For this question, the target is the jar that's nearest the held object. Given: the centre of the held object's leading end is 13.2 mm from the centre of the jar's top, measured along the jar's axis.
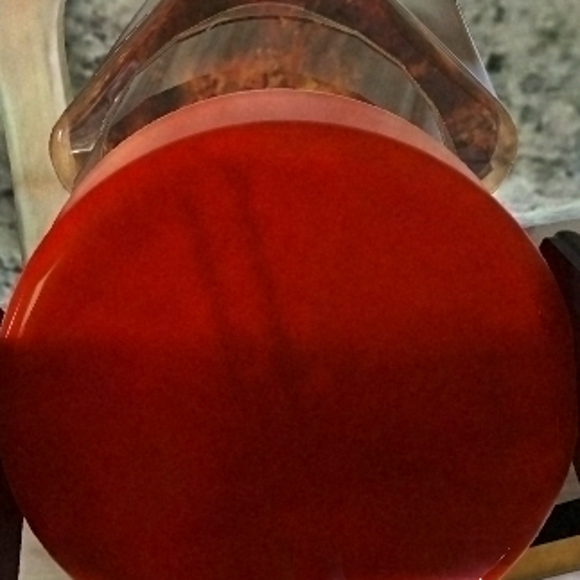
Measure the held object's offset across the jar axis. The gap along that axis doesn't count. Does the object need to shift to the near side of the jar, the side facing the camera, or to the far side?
near
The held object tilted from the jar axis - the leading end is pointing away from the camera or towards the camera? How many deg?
Away, 14.3°
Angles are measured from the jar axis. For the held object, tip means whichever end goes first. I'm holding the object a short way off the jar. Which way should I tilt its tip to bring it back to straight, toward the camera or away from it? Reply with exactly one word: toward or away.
toward
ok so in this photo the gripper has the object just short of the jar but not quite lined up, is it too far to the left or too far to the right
too far to the right
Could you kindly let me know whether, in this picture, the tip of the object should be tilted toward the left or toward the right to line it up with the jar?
The tip should be tilted toward the right.
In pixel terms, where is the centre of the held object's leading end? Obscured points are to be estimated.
[276, 339]
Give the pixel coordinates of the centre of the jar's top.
[259, 266]
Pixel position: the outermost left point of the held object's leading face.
[30, 308]
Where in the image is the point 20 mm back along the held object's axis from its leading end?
[283, 415]
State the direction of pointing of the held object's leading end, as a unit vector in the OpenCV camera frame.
[0.03, -0.30, 0.95]
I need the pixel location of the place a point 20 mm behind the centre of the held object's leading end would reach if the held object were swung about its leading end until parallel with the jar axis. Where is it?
[261, 456]
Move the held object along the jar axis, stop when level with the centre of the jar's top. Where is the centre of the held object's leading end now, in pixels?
[283, 280]
